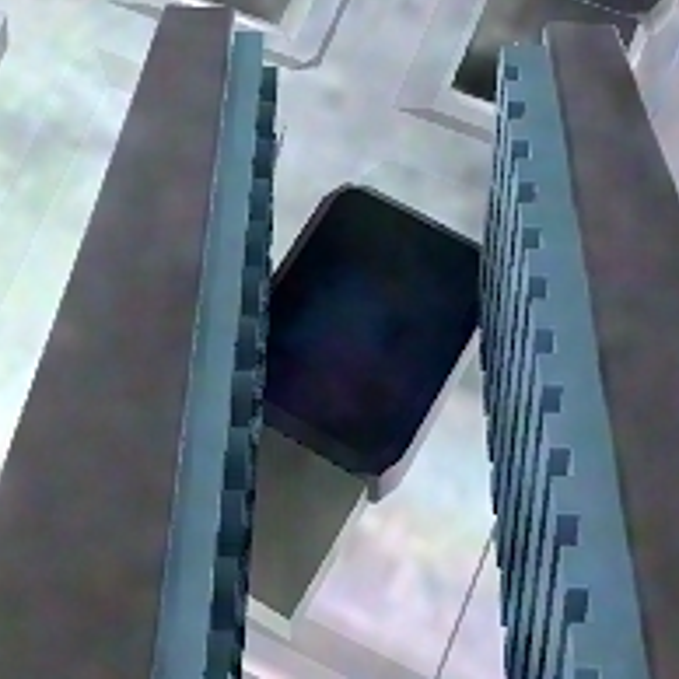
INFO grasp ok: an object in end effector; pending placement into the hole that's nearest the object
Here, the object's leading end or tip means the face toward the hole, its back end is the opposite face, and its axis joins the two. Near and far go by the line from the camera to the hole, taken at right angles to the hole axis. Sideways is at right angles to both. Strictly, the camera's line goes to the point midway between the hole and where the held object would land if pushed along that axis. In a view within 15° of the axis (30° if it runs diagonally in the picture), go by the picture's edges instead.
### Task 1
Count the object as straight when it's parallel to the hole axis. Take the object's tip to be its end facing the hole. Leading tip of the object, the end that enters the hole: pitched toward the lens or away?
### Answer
Away
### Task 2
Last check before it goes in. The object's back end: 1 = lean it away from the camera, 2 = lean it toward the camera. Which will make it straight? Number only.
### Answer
1
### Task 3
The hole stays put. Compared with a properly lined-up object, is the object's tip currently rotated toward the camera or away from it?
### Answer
The tip is rotated 8° away from the camera.
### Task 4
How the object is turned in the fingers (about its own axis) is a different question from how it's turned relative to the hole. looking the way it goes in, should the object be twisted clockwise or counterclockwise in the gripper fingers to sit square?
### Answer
counterclockwise
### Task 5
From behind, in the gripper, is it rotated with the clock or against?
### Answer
with
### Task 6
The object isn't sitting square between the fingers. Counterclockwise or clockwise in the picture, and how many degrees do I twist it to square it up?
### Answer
Counterclockwise, 29°
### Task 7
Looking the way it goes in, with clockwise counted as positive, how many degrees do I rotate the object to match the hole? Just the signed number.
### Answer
-4
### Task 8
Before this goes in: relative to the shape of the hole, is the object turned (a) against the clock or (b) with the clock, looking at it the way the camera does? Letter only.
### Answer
b
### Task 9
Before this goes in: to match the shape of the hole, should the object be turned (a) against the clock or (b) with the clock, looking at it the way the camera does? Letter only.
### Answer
a
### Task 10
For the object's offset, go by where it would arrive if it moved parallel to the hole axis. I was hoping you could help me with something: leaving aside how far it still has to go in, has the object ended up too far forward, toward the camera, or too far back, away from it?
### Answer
back
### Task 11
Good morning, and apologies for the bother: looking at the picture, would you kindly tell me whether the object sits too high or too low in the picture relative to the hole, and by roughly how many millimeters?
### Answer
Too low, by 2.4 mm
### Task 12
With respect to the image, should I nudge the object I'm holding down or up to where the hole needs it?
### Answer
up
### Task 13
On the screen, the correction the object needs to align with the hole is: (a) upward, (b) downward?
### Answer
(a) upward
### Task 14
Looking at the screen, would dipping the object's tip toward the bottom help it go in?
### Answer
No
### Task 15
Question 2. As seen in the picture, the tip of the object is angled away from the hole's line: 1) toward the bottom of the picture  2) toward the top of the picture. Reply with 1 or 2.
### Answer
1
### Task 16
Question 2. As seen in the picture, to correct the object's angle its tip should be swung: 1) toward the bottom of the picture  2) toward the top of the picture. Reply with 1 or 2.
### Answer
2
